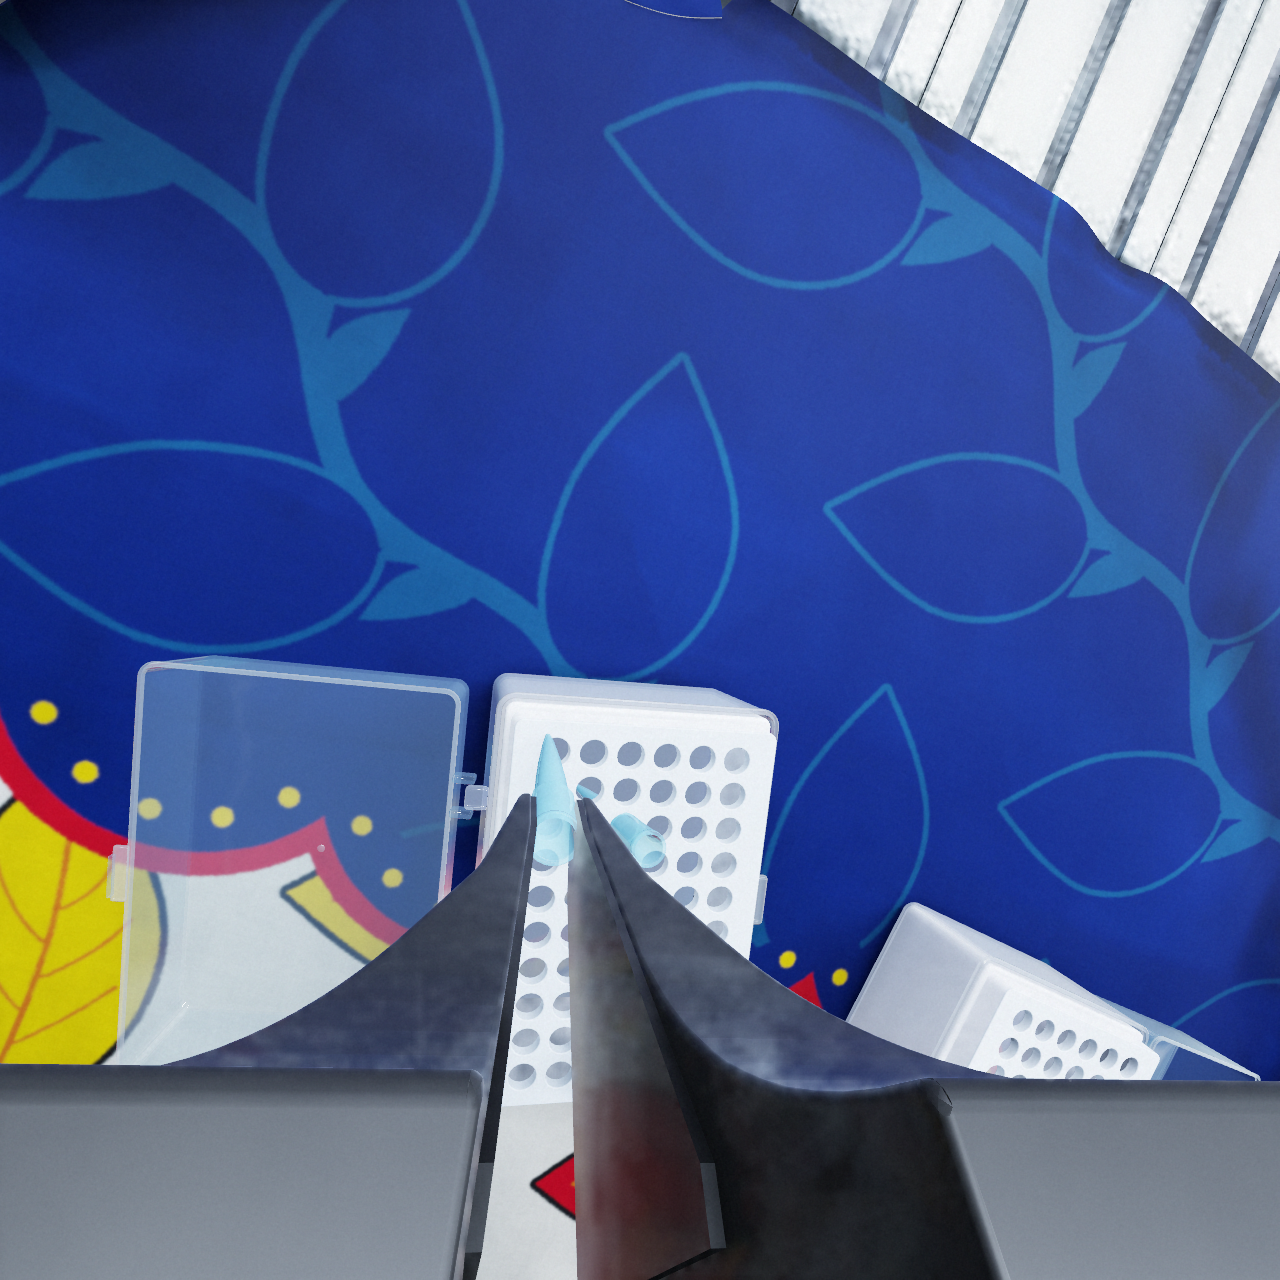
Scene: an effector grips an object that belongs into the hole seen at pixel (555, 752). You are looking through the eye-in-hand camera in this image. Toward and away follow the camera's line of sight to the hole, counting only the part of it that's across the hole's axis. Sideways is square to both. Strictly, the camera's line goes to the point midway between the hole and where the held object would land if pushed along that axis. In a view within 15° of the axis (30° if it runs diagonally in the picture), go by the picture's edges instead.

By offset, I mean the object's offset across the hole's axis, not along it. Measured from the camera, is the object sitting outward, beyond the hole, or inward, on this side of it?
Inward

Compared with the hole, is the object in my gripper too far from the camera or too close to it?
It's too close to the camera.

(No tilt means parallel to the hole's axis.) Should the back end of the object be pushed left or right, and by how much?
Right, 6°

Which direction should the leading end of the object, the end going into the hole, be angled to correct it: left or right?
left

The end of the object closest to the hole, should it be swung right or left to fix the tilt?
It should be swung left.
